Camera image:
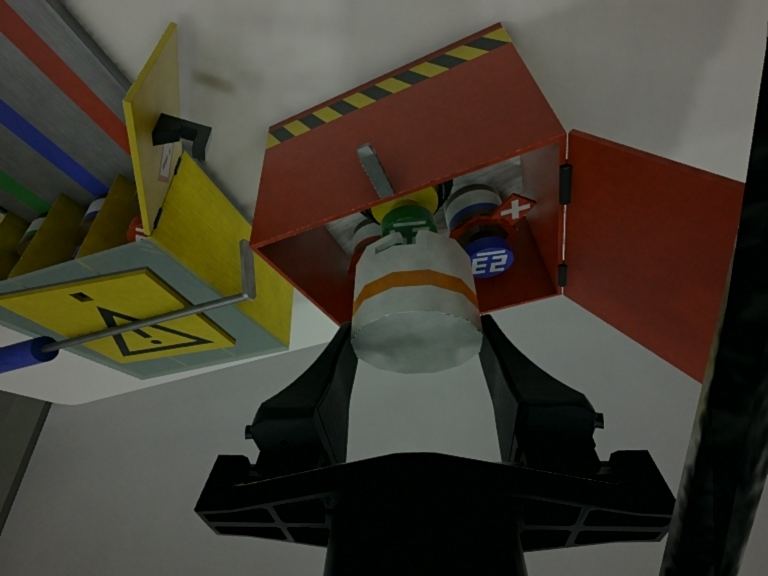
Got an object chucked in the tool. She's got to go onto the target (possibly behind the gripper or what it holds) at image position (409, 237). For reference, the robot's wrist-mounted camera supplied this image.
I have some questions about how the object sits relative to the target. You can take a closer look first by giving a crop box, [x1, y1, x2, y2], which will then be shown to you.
[330, 160, 530, 360]
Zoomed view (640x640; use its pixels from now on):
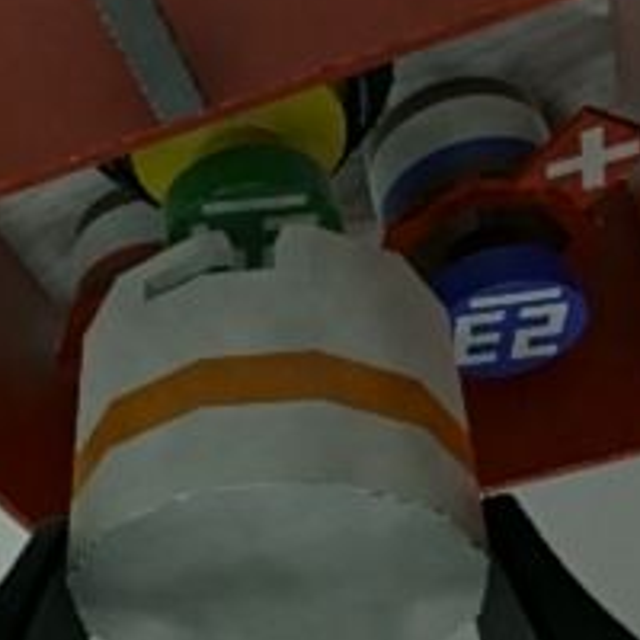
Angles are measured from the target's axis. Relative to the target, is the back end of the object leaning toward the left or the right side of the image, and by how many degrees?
Toward the left side, 4.4 degrees
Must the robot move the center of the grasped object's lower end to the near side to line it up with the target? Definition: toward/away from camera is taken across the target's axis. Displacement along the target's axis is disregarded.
yes
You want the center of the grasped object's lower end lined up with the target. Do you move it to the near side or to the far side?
near side
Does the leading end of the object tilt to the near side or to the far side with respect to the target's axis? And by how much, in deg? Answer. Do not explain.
far side, 3.9 degrees
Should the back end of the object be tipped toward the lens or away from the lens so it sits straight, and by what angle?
Away from the lens, 3.9°
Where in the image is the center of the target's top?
[254, 248]
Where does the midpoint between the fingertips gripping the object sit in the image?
[276, 544]
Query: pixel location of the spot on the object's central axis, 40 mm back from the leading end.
[275, 550]
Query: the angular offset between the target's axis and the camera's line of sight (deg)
48.7 degrees
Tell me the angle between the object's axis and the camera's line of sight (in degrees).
50.1 degrees
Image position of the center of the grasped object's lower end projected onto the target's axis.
[267, 336]
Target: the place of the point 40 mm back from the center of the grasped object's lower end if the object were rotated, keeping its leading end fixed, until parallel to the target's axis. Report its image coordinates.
[296, 557]
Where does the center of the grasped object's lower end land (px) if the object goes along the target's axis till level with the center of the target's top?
[252, 266]
